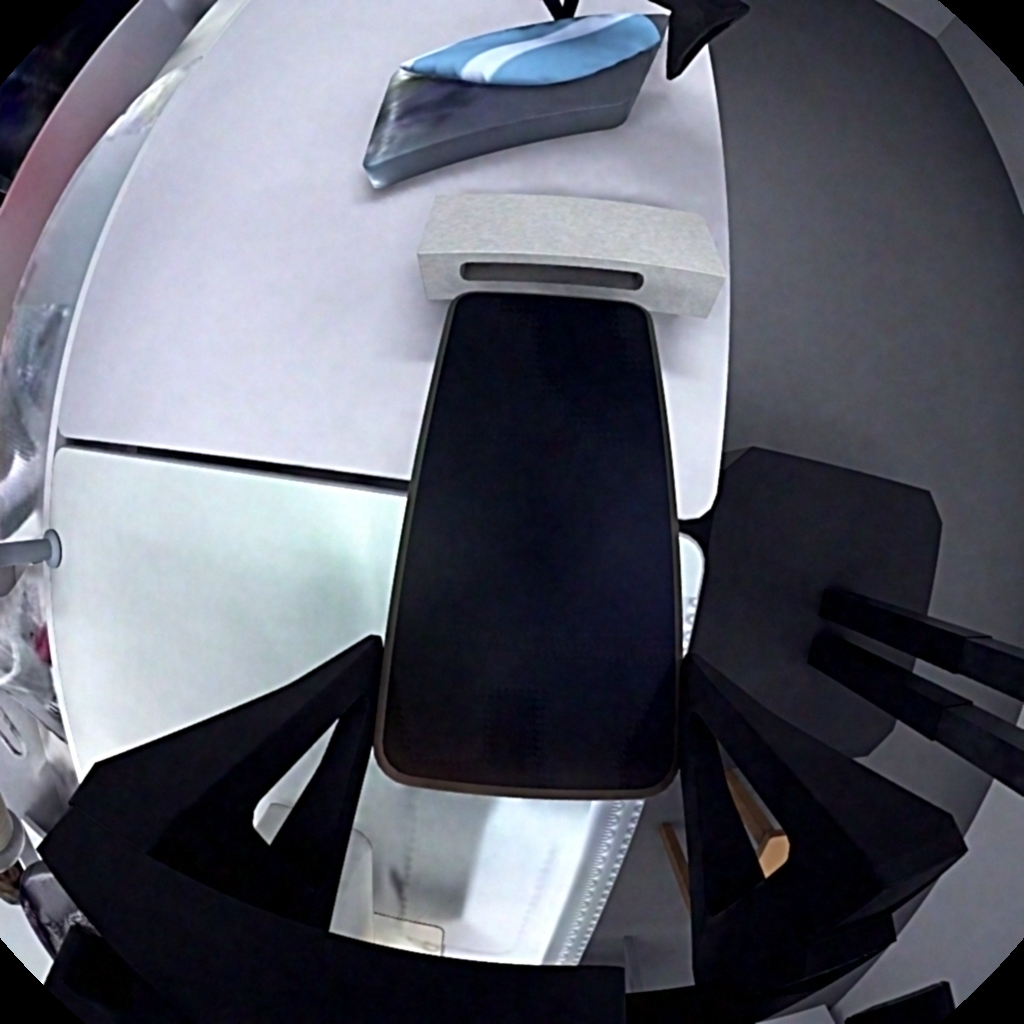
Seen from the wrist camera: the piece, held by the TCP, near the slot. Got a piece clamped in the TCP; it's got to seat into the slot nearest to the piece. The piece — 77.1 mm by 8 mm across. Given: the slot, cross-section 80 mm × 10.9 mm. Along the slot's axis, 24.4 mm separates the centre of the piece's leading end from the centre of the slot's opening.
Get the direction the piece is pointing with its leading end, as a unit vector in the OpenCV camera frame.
[0.07, -0.91, 0.40]
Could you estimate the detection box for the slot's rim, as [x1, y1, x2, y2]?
[458, 262, 646, 291]
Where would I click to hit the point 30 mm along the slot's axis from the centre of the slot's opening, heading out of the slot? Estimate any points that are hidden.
(552, 321)
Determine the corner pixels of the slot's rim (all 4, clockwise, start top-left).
(458, 262), (646, 273), (641, 291), (460, 280)
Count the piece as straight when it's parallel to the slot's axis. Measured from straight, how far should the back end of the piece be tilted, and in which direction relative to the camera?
3.0°, away from the camera
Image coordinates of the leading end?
(551, 298)
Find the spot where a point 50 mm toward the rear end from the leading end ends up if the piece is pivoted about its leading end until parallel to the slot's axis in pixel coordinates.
(551, 403)
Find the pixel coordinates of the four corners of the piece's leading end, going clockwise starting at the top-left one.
(463, 288), (639, 300), (636, 312), (465, 301)
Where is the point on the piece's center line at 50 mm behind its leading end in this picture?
(548, 398)
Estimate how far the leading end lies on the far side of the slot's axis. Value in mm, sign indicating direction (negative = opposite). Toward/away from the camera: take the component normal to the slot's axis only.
-7.4
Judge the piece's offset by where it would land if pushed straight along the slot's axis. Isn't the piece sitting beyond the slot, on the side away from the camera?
No
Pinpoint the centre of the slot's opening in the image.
(552, 274)
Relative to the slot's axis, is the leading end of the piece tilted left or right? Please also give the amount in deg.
right, 1.0°
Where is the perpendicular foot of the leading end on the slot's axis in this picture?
(552, 312)
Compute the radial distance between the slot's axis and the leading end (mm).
7.4 mm
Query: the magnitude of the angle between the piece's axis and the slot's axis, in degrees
3.2°
